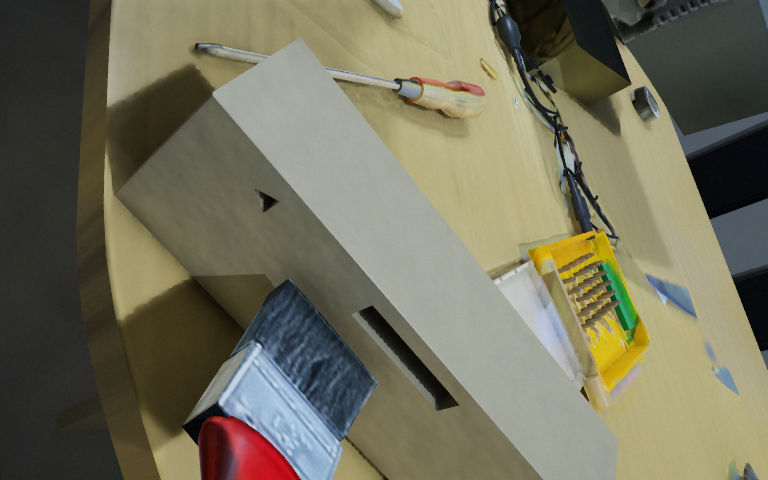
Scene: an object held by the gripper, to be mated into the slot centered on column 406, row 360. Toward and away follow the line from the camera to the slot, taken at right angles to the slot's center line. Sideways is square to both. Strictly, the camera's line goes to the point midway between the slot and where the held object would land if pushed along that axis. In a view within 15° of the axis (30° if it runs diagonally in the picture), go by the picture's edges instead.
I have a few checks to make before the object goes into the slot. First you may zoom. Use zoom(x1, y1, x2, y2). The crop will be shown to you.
zoom(160, 30, 610, 480)
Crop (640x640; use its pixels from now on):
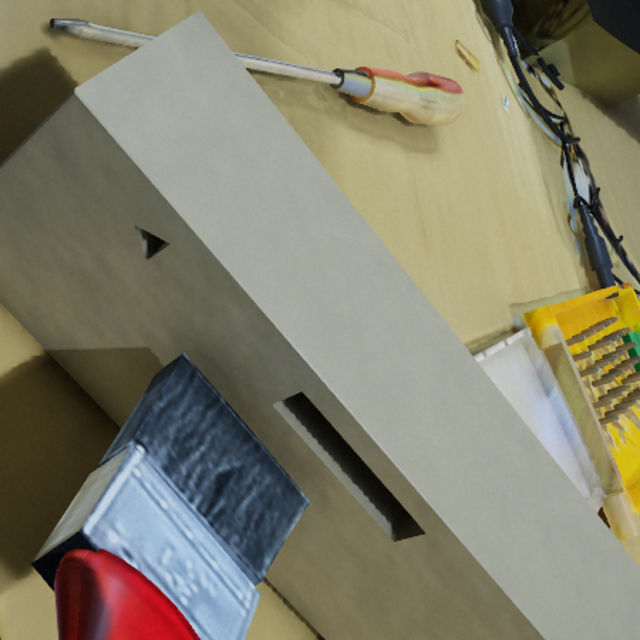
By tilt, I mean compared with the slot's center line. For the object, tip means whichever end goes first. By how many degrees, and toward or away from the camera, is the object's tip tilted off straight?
23 degrees, away from the camera.
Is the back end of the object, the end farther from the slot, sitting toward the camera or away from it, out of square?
Toward the camera
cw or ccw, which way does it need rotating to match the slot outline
cw
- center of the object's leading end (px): (234,437)
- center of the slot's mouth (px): (350,470)
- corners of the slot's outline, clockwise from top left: (271,404), (302,391), (426,533), (394,542)
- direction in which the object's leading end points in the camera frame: [0.13, -0.29, 0.95]
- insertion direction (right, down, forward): [0.36, -0.55, 0.75]
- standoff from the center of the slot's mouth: 7.6 mm
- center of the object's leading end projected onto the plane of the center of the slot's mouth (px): (248,416)
